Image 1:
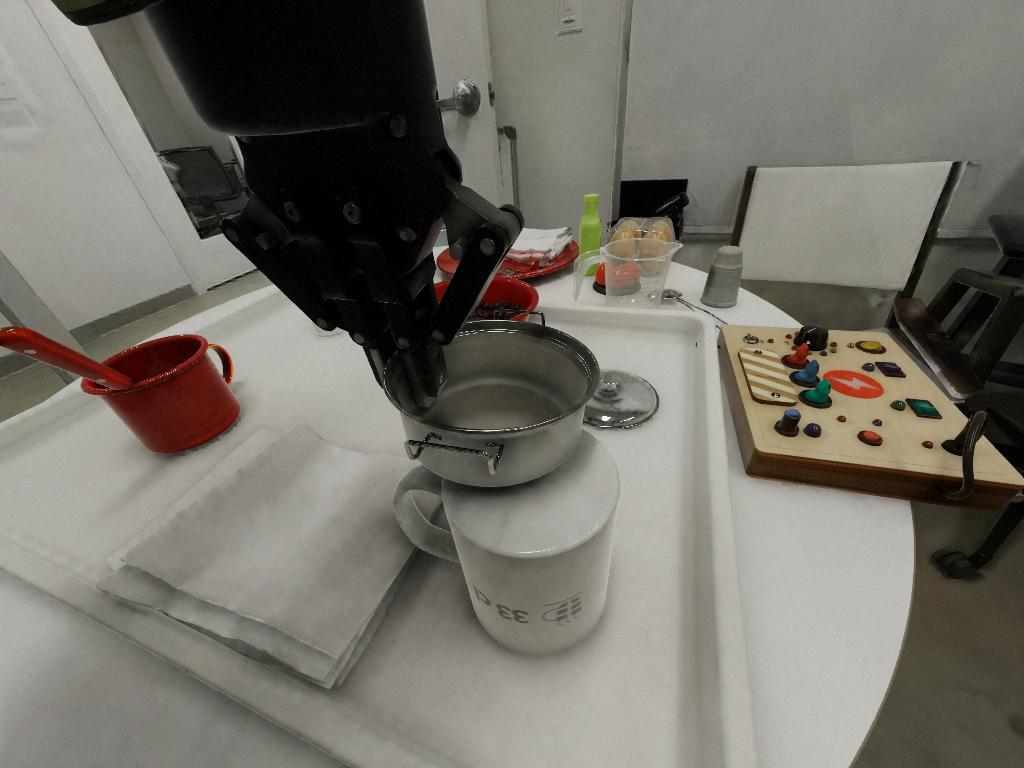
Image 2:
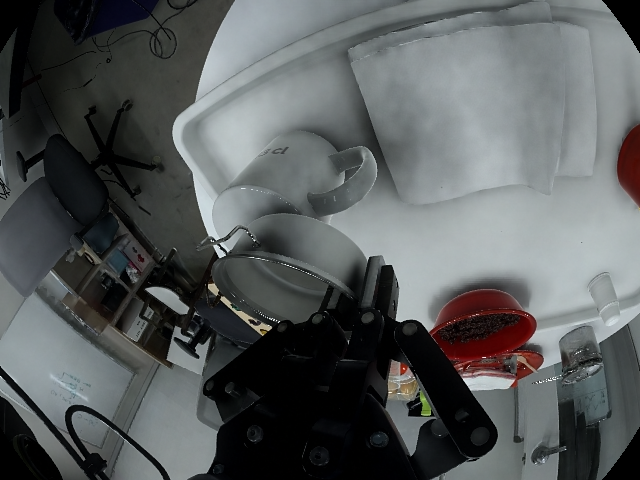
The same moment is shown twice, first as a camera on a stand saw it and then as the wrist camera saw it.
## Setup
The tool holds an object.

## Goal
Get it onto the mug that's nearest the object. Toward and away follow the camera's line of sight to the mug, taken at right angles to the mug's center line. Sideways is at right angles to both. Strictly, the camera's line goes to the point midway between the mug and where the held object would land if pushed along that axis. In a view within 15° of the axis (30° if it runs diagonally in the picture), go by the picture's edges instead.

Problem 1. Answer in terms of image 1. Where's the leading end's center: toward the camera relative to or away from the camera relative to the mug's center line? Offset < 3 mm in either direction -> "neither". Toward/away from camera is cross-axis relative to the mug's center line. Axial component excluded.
Away
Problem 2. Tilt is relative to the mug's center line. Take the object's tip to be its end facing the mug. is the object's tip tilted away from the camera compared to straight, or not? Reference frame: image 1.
no
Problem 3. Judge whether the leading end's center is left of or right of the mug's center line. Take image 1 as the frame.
Left
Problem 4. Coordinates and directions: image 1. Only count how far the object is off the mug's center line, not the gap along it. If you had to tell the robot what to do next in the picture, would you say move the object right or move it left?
I'd say move it right.
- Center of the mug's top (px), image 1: [528, 472]
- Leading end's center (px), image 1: [494, 426]
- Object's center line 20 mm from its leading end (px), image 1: [493, 395]
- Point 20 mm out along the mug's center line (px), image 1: [526, 441]
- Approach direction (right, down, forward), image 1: [0.08, 0.81, 0.58]
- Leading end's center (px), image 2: [305, 258]
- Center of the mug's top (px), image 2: [261, 237]
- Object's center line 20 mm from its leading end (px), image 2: [295, 283]
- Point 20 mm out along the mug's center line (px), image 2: [249, 258]
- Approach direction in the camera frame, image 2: [0.25, -0.68, 0.69]
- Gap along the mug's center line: 3.6 mm
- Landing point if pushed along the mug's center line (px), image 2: [306, 255]
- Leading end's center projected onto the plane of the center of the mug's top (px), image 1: [495, 431]
